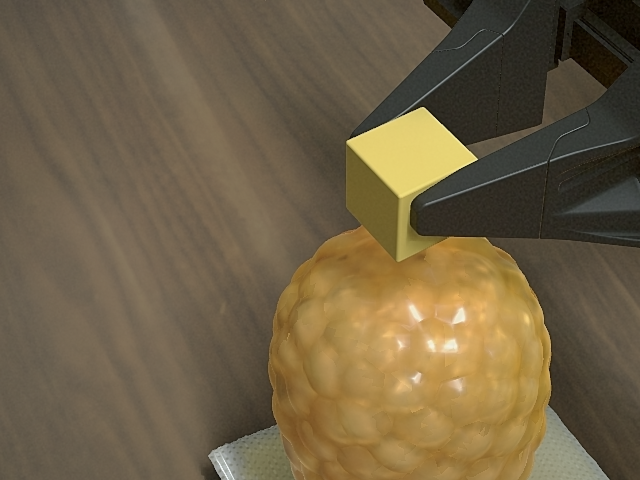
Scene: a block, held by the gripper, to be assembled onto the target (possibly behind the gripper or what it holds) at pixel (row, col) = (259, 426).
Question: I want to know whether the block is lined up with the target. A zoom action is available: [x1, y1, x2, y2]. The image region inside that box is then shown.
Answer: [320, 110, 520, 310]
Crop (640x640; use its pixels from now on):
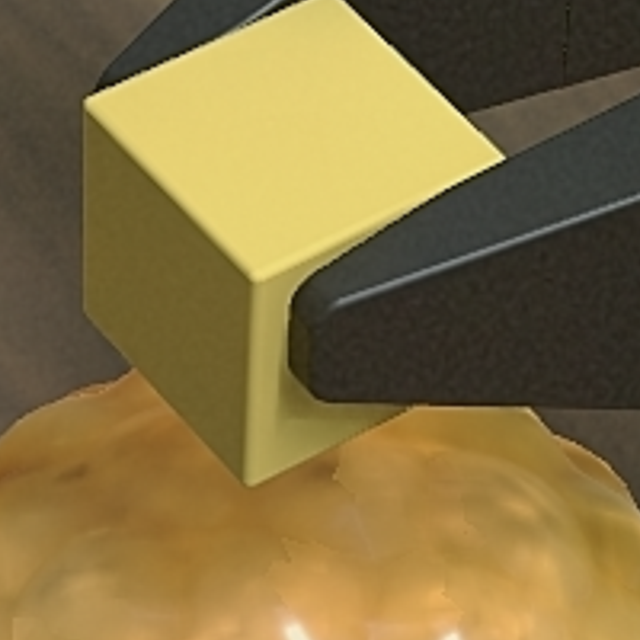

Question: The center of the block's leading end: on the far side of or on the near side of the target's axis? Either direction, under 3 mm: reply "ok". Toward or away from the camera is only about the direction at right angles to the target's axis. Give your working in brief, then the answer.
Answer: Bottom at (284, 342), target at (340, 478)
Gap along the axis ≈ 22.2 mm
Pushed straight on, it lands at (280, 517)
Its miss has a component of 40.5 px to the near side
Scale that way ≈ 8.69 px/mm
Offset = 40.5 / 8.69 = 4.7 mm
Final answer: Near side

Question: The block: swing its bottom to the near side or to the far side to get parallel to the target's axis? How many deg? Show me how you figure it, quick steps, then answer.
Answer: If it were straight, the block would be seen about 43° from end-on
It's seen about 44° from end-on
Its tail end leans 44 - 43 = 1° to the far side, so its bottom points to the near side
Final answer: 1 deg to the far side

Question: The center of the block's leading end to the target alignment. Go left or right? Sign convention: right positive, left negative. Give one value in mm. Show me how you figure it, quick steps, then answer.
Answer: Bottom at (284, 342), target at (340, 478)
Gap along the axis ≈ 22.2 mm
Pushed straight on, it lands at (280, 517)
Its miss has a component of 58.7 px left
Scale that way ≈ 11.54 px/mm
Offset = 58.7 / 11.54 = 5.1 mm
Final answer: 5.1

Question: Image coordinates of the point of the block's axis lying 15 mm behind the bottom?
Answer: (289, 213)

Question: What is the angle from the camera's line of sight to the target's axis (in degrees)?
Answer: 41

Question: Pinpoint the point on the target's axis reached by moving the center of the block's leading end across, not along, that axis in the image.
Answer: (346, 303)

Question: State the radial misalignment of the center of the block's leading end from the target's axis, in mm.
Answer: 6.9

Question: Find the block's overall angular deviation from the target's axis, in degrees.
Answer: 2
